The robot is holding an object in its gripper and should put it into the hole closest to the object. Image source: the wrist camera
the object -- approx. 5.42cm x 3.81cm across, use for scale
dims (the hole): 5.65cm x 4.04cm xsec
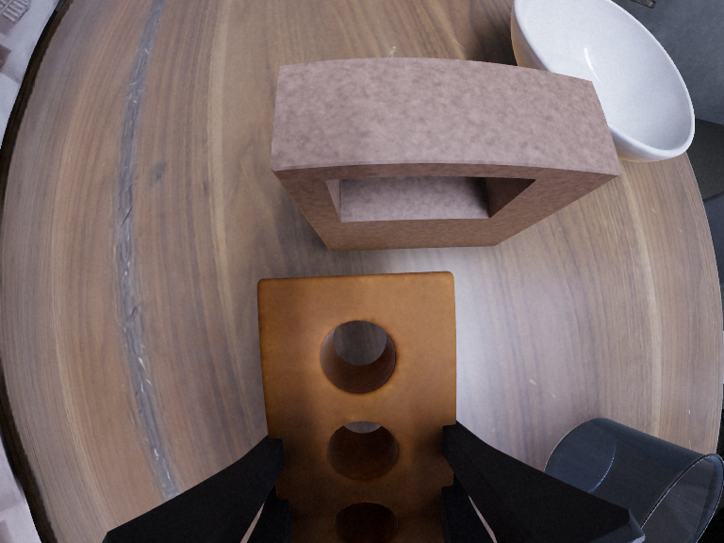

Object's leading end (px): (356, 278)
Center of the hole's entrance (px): (425, 201)
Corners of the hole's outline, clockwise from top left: (324, 180), (537, 179), (489, 218), (340, 222)
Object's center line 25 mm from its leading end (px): (359, 355)
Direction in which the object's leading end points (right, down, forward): [-0.04, -1.00, 0.07]
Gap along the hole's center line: 21.8 mm
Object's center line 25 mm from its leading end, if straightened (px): (358, 355)
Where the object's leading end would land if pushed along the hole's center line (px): (354, 212)
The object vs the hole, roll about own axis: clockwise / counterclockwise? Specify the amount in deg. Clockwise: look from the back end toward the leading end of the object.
2° clockwise
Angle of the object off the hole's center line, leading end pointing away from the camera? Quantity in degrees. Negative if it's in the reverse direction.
-3
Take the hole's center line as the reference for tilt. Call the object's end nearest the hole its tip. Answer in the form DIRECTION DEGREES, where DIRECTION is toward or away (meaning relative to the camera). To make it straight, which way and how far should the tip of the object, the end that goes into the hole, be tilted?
away 3
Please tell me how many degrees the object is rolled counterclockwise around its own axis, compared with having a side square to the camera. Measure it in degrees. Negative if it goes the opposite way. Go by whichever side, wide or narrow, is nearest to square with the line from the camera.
1
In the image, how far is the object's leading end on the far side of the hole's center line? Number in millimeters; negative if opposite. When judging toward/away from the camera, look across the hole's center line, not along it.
7.8
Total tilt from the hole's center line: 3°
